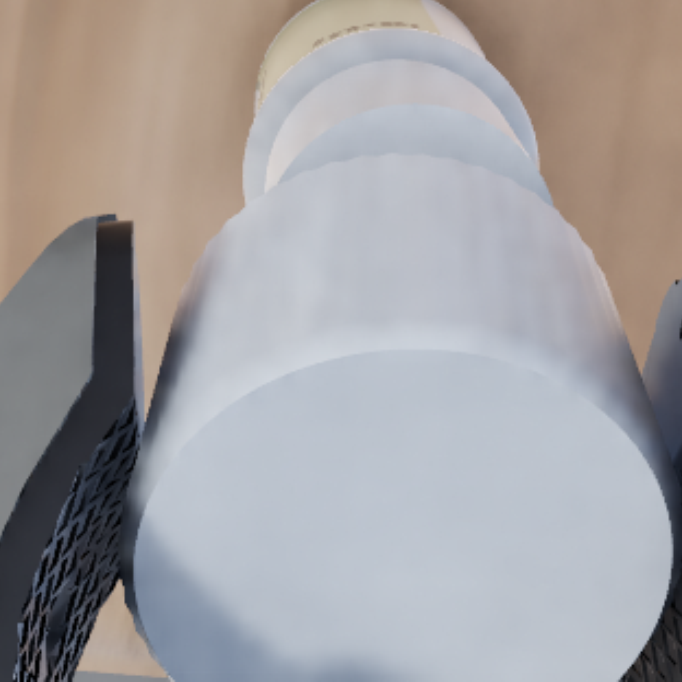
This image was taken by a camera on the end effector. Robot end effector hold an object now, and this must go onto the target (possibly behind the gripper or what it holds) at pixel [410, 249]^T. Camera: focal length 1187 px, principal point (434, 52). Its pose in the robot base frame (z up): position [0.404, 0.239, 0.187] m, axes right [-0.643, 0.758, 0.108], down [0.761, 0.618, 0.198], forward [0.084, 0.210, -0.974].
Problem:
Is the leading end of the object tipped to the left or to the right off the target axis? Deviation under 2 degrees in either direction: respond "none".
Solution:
Right
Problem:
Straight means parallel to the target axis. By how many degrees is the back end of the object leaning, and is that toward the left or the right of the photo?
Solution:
4°, toward the left.
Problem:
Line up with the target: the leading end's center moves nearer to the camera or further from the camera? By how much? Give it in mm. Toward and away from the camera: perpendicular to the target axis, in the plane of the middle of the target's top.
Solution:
Further, 2.7 mm
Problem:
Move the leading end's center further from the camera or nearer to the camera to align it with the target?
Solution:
Further
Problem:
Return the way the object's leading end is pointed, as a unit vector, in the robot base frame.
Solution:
[-0.15, -0.06, -0.99]
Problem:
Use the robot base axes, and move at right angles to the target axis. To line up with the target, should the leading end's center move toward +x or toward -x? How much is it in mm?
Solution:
-x, 0.9 mm
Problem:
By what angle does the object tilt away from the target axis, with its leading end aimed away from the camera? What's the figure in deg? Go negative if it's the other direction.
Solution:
-8
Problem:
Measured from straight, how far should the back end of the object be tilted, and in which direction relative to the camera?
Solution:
8°, toward the camera
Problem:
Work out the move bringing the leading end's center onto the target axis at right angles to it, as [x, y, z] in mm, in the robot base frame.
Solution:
[-0.9, 4.2, 0.0]
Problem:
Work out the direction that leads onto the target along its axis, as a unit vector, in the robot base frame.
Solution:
[0.00, 0.00, -1.00]
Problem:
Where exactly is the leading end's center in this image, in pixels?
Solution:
(396, 355)
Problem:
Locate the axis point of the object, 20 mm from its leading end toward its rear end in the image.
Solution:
(404, 531)
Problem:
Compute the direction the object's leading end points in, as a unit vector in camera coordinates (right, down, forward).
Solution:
[-0.06, -0.35, 0.94]
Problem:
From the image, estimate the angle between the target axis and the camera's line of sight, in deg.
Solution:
21 degrees
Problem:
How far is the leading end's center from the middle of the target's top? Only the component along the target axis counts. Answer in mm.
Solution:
29.0 mm
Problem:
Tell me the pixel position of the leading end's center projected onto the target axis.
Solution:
(441, 375)
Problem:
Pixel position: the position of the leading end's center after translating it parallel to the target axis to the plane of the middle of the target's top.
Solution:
(375, 232)
